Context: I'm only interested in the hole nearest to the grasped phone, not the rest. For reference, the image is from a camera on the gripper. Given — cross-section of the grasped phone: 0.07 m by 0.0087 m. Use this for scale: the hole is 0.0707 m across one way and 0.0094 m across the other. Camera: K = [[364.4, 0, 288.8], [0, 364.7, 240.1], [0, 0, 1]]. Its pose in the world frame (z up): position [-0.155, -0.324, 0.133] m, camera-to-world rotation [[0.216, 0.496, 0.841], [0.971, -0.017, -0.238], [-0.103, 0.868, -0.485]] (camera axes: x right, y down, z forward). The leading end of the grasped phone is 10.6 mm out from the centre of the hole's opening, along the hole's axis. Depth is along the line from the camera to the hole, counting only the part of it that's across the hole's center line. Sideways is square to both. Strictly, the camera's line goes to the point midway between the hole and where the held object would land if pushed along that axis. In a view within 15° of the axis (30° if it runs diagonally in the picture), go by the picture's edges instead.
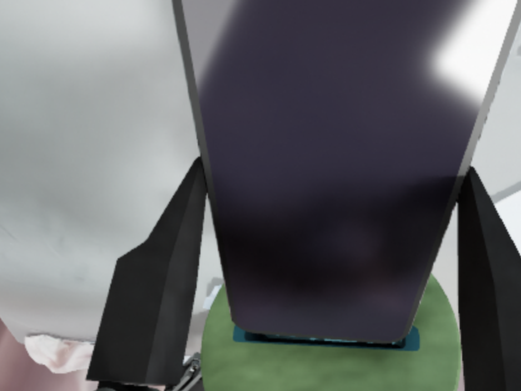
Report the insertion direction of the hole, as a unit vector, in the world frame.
[1.00, 0.00, 0.00]

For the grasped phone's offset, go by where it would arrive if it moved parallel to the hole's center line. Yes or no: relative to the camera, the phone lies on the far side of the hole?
No

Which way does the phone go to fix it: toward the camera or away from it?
Away from the camera, 1.9 mm.
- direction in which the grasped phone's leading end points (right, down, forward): [0.01, 0.75, 0.66]
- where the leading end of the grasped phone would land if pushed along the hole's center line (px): [321, 338]
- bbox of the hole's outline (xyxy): [243, 320, 405, 348]
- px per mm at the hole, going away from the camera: 2.3
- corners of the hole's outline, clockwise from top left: [246, 320], [404, 326], [405, 348], [243, 340]

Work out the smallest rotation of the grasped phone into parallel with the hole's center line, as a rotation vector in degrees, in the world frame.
[0, 19, 10]

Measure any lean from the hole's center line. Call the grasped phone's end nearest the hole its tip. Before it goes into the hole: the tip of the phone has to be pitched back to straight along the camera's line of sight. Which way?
Away from the lens
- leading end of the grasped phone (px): [317, 331]
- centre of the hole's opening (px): [321, 333]

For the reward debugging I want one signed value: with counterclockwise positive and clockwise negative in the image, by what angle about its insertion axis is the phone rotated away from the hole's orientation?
2°

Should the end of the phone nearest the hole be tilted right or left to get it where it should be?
right

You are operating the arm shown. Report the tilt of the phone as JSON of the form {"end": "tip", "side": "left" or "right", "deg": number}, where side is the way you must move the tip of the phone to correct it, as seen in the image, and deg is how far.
{"end": "tip", "side": "right", "deg": 18}
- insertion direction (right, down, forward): [0.22, 0.50, 0.84]
